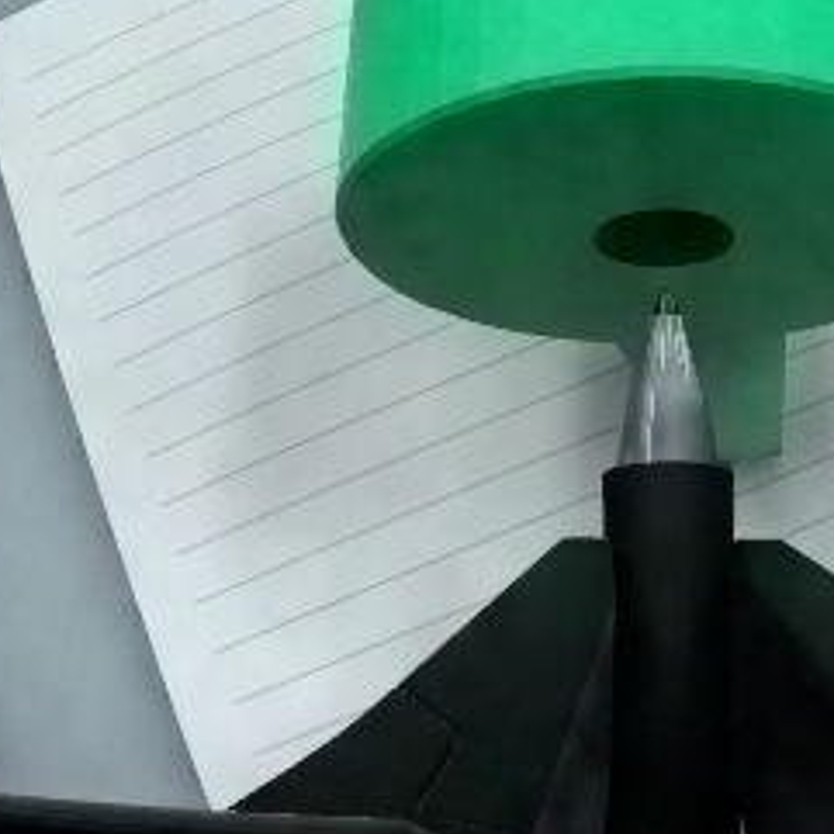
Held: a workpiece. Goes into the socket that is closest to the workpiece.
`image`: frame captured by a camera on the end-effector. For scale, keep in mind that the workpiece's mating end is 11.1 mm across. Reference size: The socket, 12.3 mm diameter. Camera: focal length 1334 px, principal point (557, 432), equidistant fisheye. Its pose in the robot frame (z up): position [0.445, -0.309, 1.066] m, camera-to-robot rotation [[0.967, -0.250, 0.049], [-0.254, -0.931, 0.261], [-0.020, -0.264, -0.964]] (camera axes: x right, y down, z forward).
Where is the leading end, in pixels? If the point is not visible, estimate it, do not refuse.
(666, 288)
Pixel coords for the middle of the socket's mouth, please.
(663, 239)
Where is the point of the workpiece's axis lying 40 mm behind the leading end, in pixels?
(668, 754)
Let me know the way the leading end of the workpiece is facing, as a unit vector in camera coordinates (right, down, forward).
[0.01, -0.97, 0.25]
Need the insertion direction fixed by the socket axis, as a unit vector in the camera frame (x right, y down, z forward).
[0.01, -0.96, 0.26]
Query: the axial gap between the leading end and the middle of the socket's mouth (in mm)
2.7 mm
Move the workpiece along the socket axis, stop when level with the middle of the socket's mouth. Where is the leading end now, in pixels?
(665, 260)
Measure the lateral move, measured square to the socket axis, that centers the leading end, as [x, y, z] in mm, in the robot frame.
[-0.4, 0.1, 4.5]
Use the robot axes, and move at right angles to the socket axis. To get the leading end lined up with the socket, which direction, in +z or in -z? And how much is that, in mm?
+z, 4.5 mm
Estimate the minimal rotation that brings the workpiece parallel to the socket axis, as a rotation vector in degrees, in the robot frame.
[-1, 0, 0]
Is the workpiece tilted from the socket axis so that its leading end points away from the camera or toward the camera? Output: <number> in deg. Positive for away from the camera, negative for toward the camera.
-0.9
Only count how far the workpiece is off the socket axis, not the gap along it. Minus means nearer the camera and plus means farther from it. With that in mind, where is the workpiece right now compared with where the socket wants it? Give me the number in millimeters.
+4.6 mm
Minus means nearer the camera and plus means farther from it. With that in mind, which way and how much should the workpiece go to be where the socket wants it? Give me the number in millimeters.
-4.6 mm
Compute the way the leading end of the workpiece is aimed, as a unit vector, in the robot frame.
[0.27, 0.96, 0.02]
